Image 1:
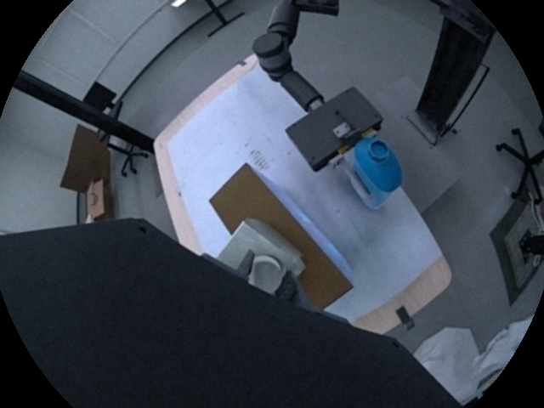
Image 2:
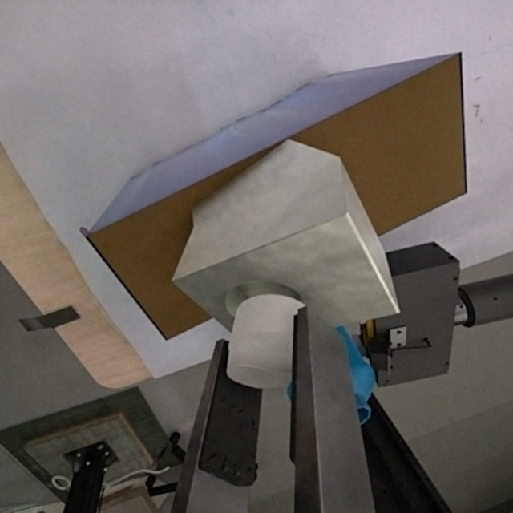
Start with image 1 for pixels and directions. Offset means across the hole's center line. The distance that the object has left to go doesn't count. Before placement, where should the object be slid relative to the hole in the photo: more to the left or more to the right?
It should be slid more to the right.

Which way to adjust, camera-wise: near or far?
Far.
